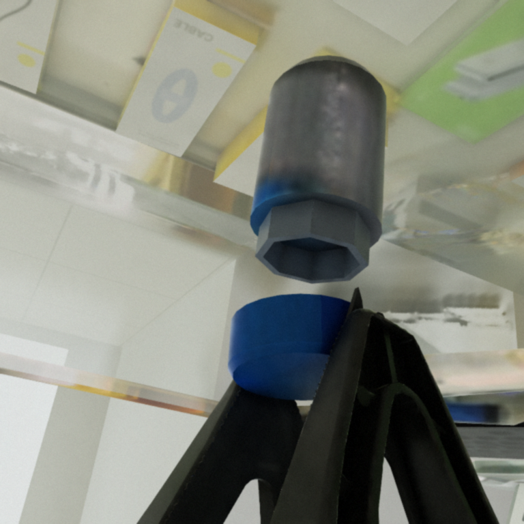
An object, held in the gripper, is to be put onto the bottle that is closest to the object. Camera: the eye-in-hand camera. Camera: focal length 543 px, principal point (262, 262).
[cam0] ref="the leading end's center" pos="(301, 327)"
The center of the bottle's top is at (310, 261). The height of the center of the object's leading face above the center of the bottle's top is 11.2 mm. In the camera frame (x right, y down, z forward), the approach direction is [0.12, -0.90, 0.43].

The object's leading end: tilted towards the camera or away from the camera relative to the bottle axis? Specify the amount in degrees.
away, 6 deg
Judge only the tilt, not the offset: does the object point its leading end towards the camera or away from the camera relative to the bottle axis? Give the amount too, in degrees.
away, 6 deg
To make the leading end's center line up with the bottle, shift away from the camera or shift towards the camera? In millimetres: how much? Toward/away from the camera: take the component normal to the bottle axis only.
towards, 4.9 mm
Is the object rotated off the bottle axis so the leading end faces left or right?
left
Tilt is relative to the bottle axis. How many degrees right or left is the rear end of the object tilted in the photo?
5° right.
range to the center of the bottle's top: 10.0 cm
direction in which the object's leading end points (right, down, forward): [0.04, -0.85, 0.52]
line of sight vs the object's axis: 65 deg
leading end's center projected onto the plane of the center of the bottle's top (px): (306, 272)
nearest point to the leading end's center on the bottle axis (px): (305, 318)
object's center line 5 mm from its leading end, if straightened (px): (298, 353)
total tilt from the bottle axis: 8 deg
